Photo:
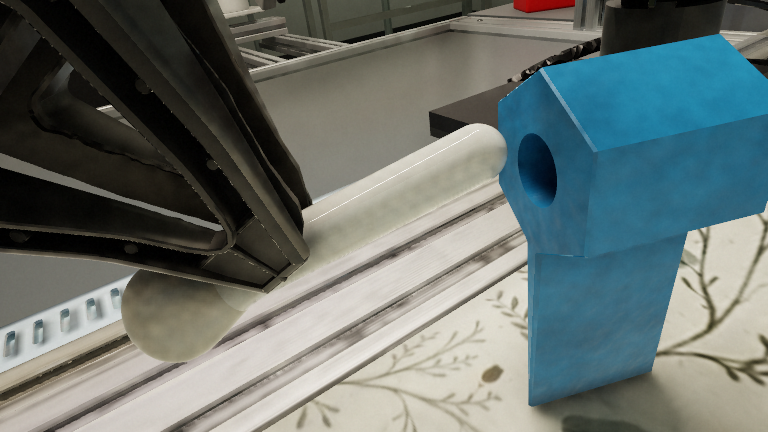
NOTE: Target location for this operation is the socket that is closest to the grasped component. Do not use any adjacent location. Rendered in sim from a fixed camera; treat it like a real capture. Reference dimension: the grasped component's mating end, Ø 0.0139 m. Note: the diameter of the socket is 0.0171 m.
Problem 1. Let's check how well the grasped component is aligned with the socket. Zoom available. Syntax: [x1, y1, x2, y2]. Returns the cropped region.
[270, 0, 560, 290]
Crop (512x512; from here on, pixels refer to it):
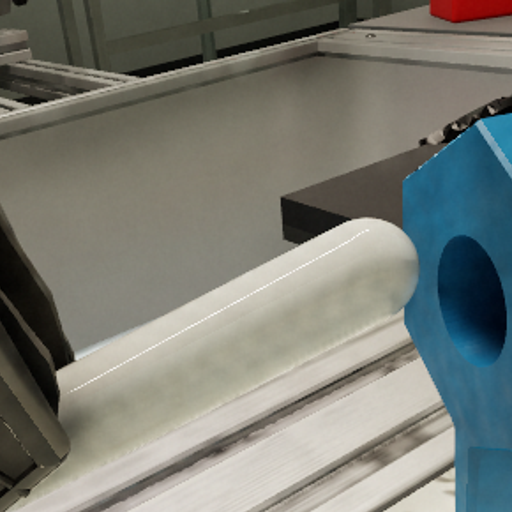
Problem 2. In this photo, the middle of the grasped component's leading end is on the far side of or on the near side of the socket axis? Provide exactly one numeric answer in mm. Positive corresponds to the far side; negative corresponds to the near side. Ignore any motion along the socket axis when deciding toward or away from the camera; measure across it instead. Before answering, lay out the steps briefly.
Leading end at [414, 246], socket at [469, 301]
Gap along the axis ≈ 6.4 mm
Pushed straight in, it lands at [461, 236]
Its miss has a component of 4.1 px to the near side
Scale that way ≈ 3.82 px/mm
Offset = 4.1 / 3.82 = 1.1 mm
Answer: -1.1
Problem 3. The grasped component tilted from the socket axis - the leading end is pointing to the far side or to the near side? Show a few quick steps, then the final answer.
If it were straight, the grasped component would be seen about 66° from end-on
It's seen about 82° from end-on
Its back end leans 82 - 66 = 16° to the far side, so its leading end points to the near side
Answer: near side
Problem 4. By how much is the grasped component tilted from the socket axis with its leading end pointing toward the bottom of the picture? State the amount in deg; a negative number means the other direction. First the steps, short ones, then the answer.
Leading end at [414, 246]
50 mm back along its center line: [73, 422]
If it were straight, that would be at [14, 330]
The difference has a component of 104.7 px toward the bottom of the picture
At about 7.95 px/mm, that's 104.7 / 7.95 = 13.2 mm
Its back end leans asin(13.2 / 50) = 15° that way, so its leading end points toward the top of the picture
Answer: -15
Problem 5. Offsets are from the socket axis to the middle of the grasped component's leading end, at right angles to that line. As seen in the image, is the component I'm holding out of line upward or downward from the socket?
upward
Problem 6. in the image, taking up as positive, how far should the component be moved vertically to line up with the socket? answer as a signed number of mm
-8.4 mm
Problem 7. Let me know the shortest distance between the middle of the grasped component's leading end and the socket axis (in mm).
8.4 mm
